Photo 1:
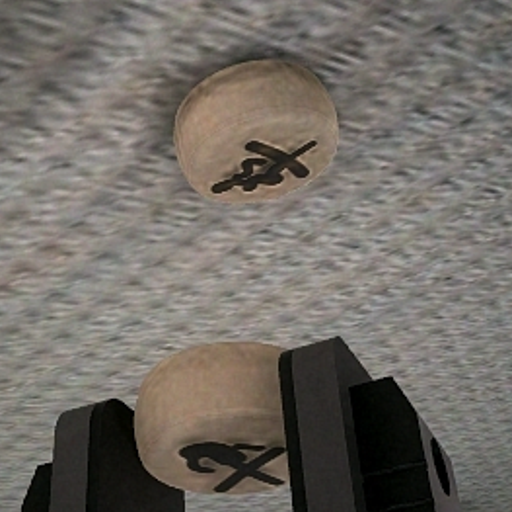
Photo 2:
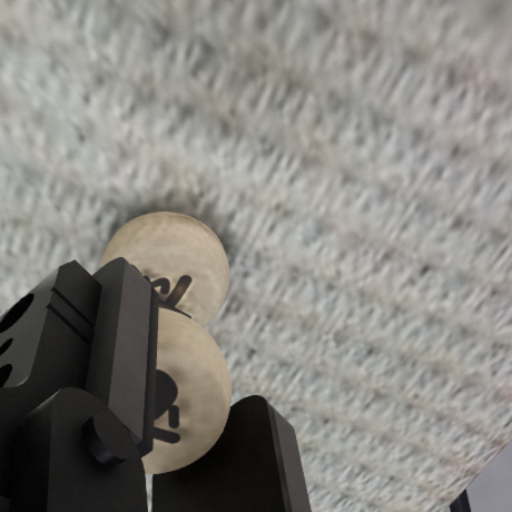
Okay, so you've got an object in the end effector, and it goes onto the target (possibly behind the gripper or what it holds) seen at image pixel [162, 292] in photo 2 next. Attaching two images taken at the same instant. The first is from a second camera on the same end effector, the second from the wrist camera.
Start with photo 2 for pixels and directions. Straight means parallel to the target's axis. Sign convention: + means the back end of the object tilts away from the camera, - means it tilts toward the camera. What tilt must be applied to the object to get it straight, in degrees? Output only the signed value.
+11
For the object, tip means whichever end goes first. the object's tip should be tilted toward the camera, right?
yes
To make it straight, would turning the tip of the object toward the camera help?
Yes
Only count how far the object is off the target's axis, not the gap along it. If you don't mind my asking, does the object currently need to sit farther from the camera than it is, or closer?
farther
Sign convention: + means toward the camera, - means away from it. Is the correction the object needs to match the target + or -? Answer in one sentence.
The correction is -.
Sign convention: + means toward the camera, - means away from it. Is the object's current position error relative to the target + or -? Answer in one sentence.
The error is +.
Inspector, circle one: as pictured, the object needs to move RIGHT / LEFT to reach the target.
Right
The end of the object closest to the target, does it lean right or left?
It leans left.
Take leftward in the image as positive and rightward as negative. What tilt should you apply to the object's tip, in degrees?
-3°
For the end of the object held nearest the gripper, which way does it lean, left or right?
right
